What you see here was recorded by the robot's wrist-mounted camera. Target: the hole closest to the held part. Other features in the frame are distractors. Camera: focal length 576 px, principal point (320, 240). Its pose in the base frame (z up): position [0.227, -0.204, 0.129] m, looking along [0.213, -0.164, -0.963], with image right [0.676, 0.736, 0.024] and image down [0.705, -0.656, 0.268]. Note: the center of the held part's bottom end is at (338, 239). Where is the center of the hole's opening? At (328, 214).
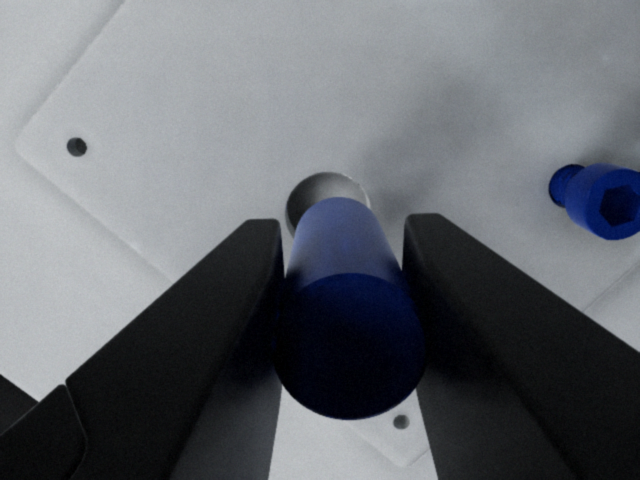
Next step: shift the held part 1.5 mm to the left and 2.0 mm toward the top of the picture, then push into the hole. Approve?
Not yet. Swing the held part's back end 2 degrees toward the bottom of the picture, pivoting on its leading end. Then make that move, and push it straight in.

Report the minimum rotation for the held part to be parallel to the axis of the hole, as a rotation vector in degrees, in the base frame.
[0, 3, 0]

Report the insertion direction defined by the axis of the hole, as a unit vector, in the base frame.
[0.00, 0.00, -1.00]

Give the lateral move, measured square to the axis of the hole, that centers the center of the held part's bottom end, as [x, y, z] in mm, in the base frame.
[-2.4, 0.2, 0.0]

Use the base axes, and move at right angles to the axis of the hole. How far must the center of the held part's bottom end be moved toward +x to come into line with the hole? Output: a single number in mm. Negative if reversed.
-2.4

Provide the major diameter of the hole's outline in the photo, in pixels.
85

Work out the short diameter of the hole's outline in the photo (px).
82

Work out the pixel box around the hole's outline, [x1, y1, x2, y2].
[285, 172, 370, 254]

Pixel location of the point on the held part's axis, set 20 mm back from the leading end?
(341, 270)

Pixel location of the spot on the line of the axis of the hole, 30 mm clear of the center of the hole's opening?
(335, 258)

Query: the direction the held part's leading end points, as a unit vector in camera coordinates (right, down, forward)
[0.01, -0.23, 0.97]

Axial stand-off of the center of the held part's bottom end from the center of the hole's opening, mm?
Unclear when looking along the axis: about 2 to 14 mm. A look from the side would settle it.

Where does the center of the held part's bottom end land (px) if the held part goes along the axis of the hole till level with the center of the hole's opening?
(335, 223)
